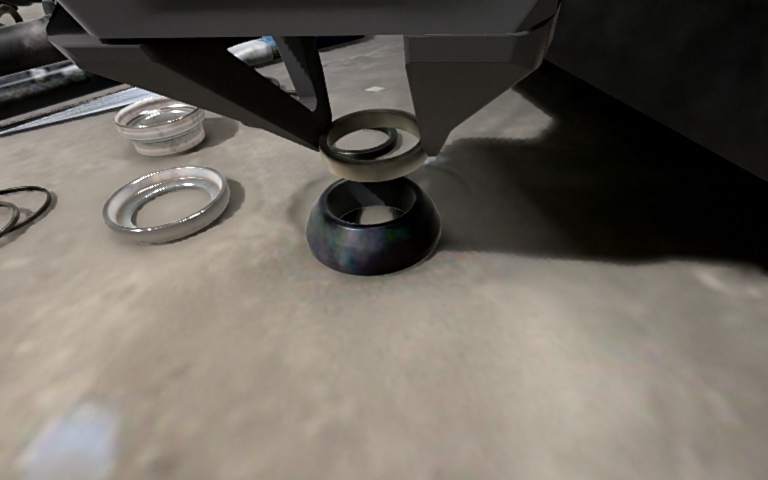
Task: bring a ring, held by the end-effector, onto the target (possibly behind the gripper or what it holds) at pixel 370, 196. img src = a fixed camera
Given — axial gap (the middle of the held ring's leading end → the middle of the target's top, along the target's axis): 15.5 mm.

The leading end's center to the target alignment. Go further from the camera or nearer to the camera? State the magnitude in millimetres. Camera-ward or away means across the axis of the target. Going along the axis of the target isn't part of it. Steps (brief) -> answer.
Leading end at (375, 150), target at (370, 196)
Gap along the axis ≈ 15.5 mm
Pushed straight on, it lands at (378, 191)
Its miss has a component of 4.7 px further from the camera
Scale that way ≈ 1.6 px/mm
Offset = 4.7 / 1.6 = 2.9 mm
Answer: 2.9 mm nearer
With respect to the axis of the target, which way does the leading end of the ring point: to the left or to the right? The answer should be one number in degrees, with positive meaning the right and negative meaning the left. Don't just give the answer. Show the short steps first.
Leading end at (375, 150)
10 mm back along its center line: (372, 122)
If it were straight, that would be at (373, 121)
The difference has a component of 0.6 px to the left
At about 3.26 px/mm, that's 0.6 / 3.26 = 0.2 mm
Its tail end leans asin(0.2 / 10) = 1° that way, so its leading end points to the right
Answer: 1
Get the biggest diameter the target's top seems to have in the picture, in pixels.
109
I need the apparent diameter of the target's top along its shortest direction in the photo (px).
59
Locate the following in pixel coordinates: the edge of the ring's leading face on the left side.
(321, 156)
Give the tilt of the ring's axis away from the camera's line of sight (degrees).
59
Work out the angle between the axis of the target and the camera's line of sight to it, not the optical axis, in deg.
57
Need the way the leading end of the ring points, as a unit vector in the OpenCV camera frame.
[0.08, 0.73, 0.68]
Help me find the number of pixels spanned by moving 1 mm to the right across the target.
2.9
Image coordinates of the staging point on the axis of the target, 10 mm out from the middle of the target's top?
(368, 171)
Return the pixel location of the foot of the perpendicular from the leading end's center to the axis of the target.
(366, 155)
